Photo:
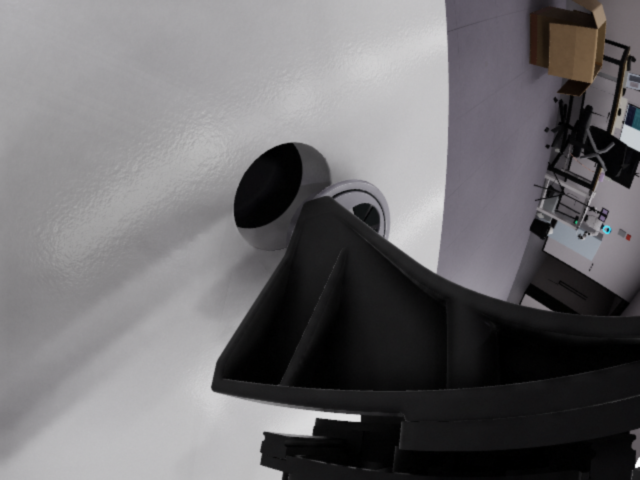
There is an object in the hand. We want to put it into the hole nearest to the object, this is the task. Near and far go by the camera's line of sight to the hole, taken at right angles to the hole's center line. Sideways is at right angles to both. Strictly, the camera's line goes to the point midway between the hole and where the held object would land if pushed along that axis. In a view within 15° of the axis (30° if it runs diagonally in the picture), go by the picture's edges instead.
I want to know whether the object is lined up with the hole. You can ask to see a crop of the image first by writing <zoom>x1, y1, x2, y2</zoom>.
<zoom>180, 90, 460, 370</zoom>
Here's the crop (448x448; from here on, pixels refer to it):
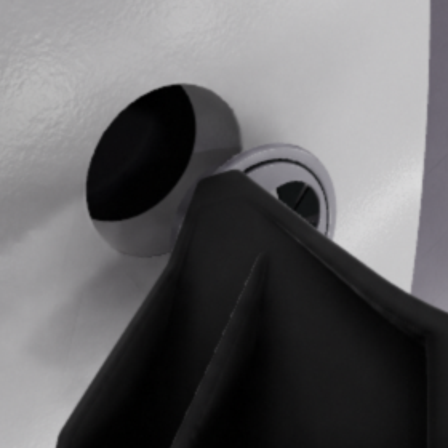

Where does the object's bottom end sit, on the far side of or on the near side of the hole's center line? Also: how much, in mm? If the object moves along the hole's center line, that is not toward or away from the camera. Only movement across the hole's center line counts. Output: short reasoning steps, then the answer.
Leading end at (235, 227), hole at (170, 174)
Gap along the axis ≈ 8.2 mm
Pushed straight in, it lands at (219, 216)
Its miss has a component of 63.7 px to the far side
Scale that way ≈ 2.36 px/mm
Offset = 63.7 / 2.36 = 27.0 mm
=> Far side, 27.0 mm

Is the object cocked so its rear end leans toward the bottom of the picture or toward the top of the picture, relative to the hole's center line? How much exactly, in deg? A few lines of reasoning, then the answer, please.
Leading end at (235, 227)
10 mm back along its center line: (255, 239)
If it were straight, that would be at (257, 242)
The difference has a component of 1.7 px toward the top of the picture
At about 3.38 px/mm, that's 1.7 / 3.38 = 0.5 mm
Its rear end leans asin(0.5 / 10) = 3° that way, so its leading end points toward the bottom of the picture
=> Up, 3°

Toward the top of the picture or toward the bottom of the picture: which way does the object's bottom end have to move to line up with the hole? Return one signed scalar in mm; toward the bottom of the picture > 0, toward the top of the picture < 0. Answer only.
-2.3

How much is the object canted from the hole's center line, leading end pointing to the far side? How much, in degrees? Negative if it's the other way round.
7

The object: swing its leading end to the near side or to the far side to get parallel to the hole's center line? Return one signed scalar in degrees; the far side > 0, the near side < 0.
-7
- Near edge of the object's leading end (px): (184, 194)
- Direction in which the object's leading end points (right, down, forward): [-0.58, -0.36, 0.73]
